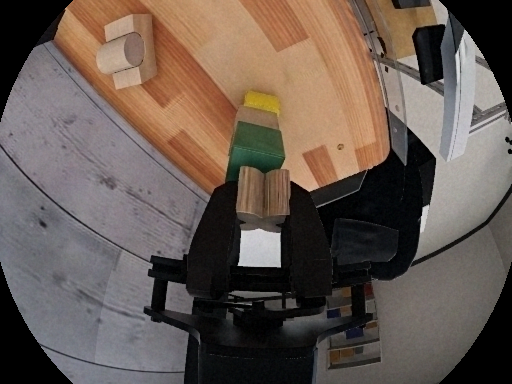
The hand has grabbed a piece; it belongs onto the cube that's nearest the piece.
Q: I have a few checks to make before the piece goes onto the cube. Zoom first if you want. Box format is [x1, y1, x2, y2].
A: [190, 130, 320, 260]
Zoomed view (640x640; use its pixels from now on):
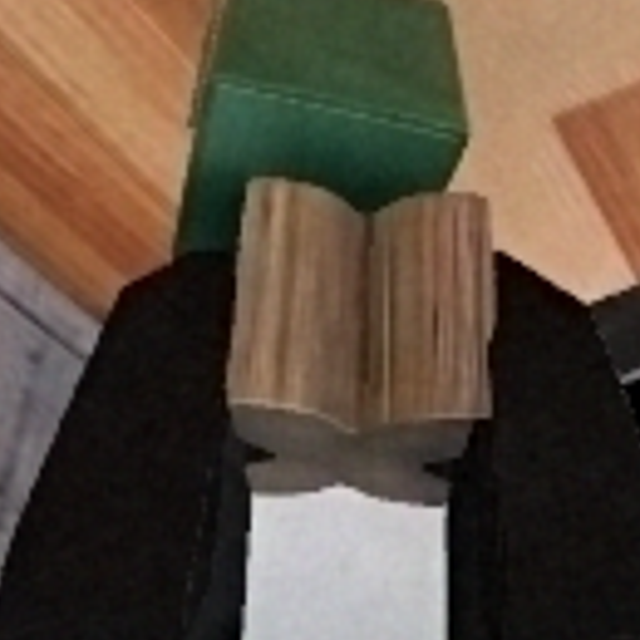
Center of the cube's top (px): (310, 205)
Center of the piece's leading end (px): (358, 251)
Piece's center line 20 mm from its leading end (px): (351, 420)
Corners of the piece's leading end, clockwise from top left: (243, 172), (492, 192), (452, 315), (248, 301)
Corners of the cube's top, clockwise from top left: (205, 74), (476, 134), (394, 310), (168, 268)
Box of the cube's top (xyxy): [168, 74, 476, 310]
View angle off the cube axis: 42°
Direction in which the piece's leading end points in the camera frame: [0.06, -0.85, 0.52]
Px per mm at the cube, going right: 8.9
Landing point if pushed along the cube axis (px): (358, 215)
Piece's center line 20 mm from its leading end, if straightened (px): (359, 403)
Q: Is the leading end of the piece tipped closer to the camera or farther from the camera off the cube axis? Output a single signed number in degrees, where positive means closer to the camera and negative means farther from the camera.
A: 10
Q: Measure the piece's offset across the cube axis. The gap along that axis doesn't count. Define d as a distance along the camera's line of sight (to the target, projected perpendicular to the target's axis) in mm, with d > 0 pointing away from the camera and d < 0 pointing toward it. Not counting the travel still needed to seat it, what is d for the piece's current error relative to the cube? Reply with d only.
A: 1.4
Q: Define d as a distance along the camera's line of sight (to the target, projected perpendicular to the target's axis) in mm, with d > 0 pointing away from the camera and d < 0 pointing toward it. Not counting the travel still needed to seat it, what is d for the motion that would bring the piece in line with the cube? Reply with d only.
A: -1.4
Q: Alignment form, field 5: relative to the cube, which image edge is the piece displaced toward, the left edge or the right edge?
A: Right edge
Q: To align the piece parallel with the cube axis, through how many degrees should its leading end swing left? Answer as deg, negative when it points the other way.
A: 2
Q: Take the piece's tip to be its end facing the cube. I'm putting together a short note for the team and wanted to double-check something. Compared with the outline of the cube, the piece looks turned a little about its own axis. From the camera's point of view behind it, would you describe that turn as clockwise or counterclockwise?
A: Counterclockwise
